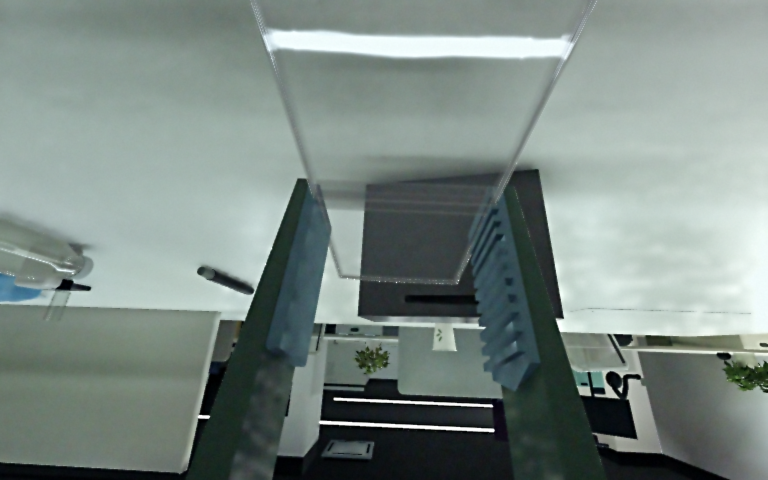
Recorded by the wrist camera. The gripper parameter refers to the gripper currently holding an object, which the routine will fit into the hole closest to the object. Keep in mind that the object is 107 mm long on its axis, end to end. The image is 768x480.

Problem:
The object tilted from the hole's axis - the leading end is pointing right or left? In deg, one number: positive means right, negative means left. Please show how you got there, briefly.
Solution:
Leading end at [397, 280]
50 mm back along its center line: [402, 210]
If it were straight, that would be at [364, 241]
The difference has a component of 36.6 px right
At about 3.48 px/mm, that's 36.6 / 3.48 = 10.5 mm
Its back end leans asin(10.5 / 50) = 12° that way, so its leading end points left
Answer: -12
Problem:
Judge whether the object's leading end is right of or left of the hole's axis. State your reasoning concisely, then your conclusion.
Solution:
Leading end at [397, 280], hole at [465, 299]
Gap along the axis ≈ 8.1 mm
Pushed straight in, it lands at [400, 284]
Its miss has a component of 63.9 px left
Scale that way ≈ 2.28 px/mm
Offset = 63.9 / 2.28 = 28.0 mm
Answer: left
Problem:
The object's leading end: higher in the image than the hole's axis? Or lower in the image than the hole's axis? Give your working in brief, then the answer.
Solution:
Leading end at [397, 280], hole at [465, 299]
Gap along the axis ≈ 8.1 mm
Pushed straight in, it lands at [400, 284]
Its miss has a component of 17.8 px up in the image
Scale that way ≈ 2.26 px/mm
Offset = 17.8 / 2.26 = 7.9 mm
Answer: higher
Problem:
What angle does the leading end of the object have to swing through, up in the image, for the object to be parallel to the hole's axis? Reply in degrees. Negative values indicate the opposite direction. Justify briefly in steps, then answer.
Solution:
Leading end at [397, 280]
50 mm back along its center line: [402, 210]
If it were straight, that would be at [364, 241]
The difference has a component of 29.8 px up in the image
At about 3.27 px/mm, that's 29.8 / 3.27 = 9.1 mm
Its back end leans asin(9.1 / 50) = 10° that way, so its leading end points down in the image
Answer: 10
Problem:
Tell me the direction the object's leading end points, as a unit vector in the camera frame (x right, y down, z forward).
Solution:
[0.01, 0.52, 0.86]
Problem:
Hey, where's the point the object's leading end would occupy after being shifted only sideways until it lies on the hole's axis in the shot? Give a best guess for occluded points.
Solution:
[466, 296]
